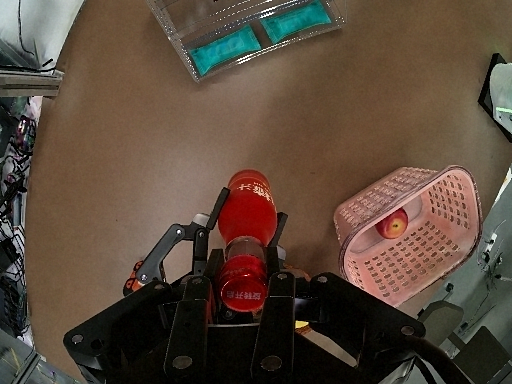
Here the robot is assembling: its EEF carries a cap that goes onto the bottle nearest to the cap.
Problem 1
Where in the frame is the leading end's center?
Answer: (244, 274)
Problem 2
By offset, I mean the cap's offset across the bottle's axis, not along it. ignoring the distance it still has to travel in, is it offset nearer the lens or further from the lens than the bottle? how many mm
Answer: nearer the lens, 2 mm
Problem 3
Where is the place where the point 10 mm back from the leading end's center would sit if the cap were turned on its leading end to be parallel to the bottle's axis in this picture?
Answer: (244, 284)
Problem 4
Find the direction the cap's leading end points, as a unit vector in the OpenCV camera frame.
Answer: [-0.01, -0.29, 0.96]
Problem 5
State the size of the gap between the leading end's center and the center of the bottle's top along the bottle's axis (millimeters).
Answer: 7 mm
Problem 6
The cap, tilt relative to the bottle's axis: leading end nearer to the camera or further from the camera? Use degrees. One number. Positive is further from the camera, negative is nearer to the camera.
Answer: 0
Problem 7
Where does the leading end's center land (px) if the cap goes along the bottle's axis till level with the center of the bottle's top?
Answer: (244, 267)
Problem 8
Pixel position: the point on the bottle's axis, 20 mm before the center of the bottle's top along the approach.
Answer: (244, 290)
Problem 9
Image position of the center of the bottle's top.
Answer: (245, 270)
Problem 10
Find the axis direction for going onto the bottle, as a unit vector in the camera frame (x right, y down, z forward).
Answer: [-0.02, -0.30, 0.96]
